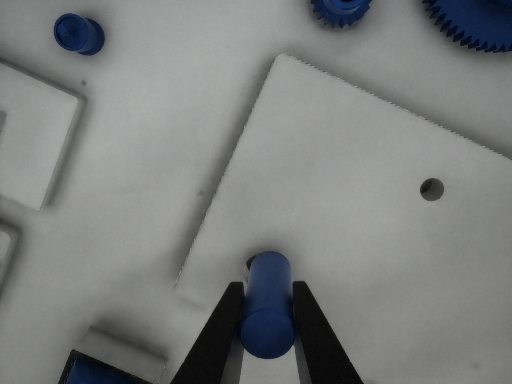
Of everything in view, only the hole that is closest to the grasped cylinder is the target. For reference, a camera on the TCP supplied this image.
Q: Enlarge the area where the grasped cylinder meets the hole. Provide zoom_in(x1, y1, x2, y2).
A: zoom_in(180, 200, 340, 360)
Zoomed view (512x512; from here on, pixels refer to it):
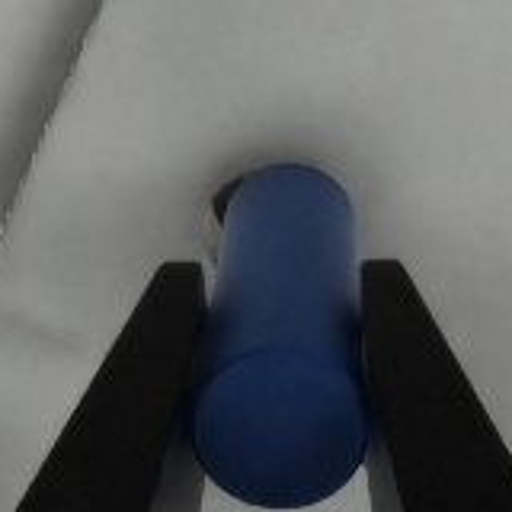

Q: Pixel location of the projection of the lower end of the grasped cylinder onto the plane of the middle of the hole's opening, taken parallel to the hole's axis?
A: (290, 207)

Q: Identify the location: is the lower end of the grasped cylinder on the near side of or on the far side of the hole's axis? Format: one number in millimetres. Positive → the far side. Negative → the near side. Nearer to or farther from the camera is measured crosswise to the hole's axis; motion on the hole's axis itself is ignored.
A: -3.6

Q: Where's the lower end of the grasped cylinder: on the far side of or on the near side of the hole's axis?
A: Near side

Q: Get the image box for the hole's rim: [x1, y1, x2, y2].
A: [203, 169, 335, 294]

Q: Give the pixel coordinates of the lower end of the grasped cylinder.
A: (290, 223)

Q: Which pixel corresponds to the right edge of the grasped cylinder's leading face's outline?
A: (355, 228)

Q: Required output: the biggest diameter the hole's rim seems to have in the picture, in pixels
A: 132 px

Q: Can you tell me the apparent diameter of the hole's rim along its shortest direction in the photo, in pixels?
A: 123 px

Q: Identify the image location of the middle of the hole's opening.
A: (269, 232)

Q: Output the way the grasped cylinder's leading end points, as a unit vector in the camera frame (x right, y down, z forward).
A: [0.05, -0.19, 0.98]

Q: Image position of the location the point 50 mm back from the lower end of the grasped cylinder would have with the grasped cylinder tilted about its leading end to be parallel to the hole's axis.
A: (281, 433)
